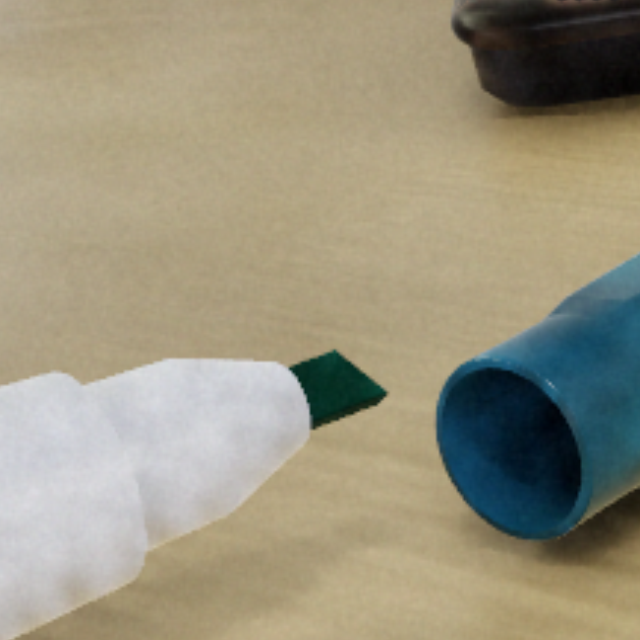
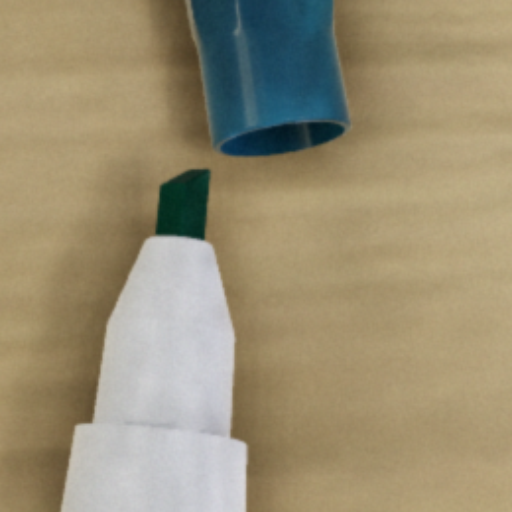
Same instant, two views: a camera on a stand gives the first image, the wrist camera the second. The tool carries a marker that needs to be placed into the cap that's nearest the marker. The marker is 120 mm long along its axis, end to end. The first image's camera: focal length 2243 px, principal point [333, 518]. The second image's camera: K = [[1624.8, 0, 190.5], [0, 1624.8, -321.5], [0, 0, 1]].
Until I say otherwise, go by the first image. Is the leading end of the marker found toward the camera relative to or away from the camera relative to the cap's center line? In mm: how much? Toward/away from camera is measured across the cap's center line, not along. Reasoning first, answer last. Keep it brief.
The first image: leading end at [374, 383], cap at [509, 450]
The second image: leading end at [191, 165], cap at [282, 139]
Let g be the gap along the axis, d the offset away from the first image's camera, and s the offset downward in the first image
s ≈ -9.3 mm
In the first image it looks 6.1 mm out along the axis: 0.71 g + 0.71 d + 0.03 s = 6.1
In the second image it looks -9.3 mm across the axis (right is positive): -0.94 d + 0.34 s = -9.3
Solving: g = 2.5 mm, d = 6.5 mm
Answer: Away, 6.5 mm

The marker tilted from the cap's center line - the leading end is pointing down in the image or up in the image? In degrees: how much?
Down, 6°

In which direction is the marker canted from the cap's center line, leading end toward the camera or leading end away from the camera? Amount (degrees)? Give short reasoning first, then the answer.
If it were straight, the marker would be seen about 47° from end-on
It's seen about 59° from end-on
Its rear end leans 59 - 47 = 12° away from the camera, so its leading end points toward the camera
Answer: Toward, 12°

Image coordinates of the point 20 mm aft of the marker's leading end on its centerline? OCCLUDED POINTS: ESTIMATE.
[148, 469]

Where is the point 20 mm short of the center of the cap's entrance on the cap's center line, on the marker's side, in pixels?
[331, 557]

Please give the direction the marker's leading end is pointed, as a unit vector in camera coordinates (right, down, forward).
[0.81, -0.33, 0.47]

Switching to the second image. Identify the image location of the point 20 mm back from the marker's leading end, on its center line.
[171, 383]

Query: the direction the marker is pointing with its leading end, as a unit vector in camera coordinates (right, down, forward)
[0.10, -0.86, 0.49]

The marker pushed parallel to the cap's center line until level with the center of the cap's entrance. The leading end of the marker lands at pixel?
[188, 139]

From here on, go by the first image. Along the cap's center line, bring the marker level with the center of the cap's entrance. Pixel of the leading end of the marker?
[396, 371]

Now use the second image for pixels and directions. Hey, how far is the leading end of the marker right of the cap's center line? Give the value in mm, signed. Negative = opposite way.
-9.4

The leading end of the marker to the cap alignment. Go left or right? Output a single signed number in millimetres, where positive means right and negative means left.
9.4
